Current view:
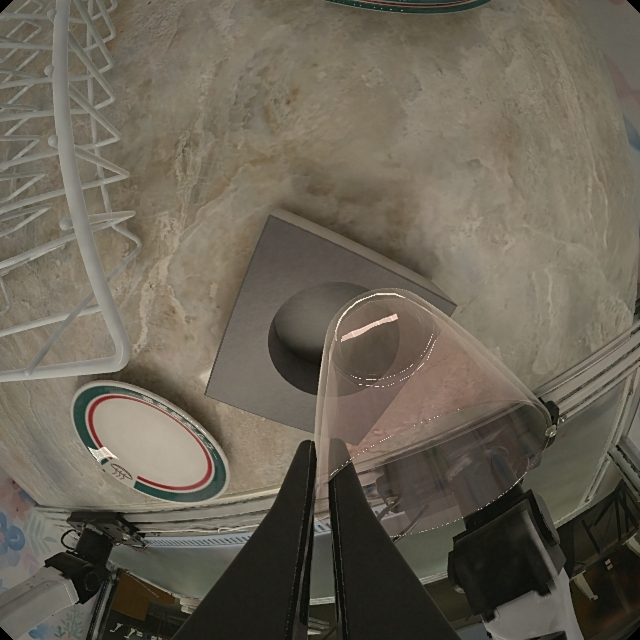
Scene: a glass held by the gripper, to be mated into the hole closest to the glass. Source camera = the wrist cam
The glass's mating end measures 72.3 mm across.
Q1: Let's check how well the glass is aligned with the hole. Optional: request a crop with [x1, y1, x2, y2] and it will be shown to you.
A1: [230, 180, 560, 510]
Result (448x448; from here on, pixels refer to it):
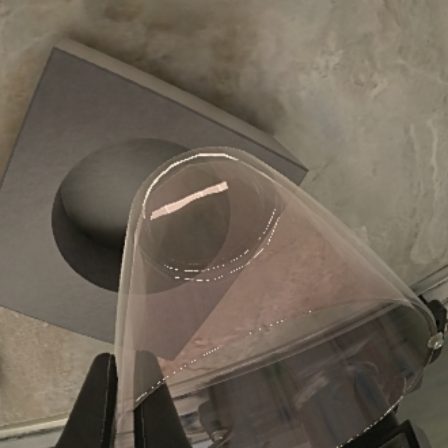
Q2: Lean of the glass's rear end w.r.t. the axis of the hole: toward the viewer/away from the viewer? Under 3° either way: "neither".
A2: away
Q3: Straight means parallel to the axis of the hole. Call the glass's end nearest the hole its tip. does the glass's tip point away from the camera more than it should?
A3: no
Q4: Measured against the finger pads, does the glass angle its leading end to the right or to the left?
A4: left
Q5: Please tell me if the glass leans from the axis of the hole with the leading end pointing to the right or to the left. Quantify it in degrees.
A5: left, 1°
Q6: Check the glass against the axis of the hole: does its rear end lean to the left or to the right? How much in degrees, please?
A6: right, 1°
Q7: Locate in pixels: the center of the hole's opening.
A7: (141, 224)
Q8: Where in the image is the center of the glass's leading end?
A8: (206, 215)
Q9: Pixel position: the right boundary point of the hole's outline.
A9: (229, 200)
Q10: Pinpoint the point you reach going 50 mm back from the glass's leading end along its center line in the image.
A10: (243, 305)
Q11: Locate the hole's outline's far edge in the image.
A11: (162, 291)
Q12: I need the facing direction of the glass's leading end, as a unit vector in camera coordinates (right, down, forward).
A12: [-0.07, -0.49, 0.87]
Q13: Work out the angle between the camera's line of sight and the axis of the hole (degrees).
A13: 30°
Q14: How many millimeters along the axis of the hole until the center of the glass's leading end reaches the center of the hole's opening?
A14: 5 mm
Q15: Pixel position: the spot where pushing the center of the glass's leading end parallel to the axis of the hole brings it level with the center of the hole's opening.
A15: (203, 210)
